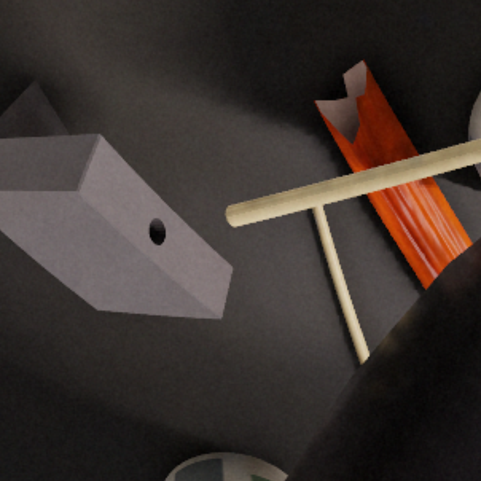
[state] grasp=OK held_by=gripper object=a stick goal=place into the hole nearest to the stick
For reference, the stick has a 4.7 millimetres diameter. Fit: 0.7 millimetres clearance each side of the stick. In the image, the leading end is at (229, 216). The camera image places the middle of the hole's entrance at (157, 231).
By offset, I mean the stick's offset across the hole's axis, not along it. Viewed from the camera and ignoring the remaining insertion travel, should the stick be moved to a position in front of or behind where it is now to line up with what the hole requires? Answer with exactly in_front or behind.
in_front
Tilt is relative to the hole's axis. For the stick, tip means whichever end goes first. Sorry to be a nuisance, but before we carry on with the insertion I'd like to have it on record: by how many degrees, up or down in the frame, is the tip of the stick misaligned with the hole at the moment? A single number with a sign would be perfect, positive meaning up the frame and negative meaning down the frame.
-11°
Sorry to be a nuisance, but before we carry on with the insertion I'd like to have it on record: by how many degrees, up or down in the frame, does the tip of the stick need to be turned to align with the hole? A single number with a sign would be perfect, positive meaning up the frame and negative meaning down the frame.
+11°
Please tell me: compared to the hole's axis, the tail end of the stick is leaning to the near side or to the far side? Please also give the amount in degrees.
10 deg to the far side
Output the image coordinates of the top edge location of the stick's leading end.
(227, 206)
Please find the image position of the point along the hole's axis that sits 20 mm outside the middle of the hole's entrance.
(222, 231)
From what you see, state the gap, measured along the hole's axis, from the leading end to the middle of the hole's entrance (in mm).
22
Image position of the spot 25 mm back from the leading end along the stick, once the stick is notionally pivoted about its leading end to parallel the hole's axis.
(322, 213)
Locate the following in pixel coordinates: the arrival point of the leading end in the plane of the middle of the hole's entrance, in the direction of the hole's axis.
(160, 217)
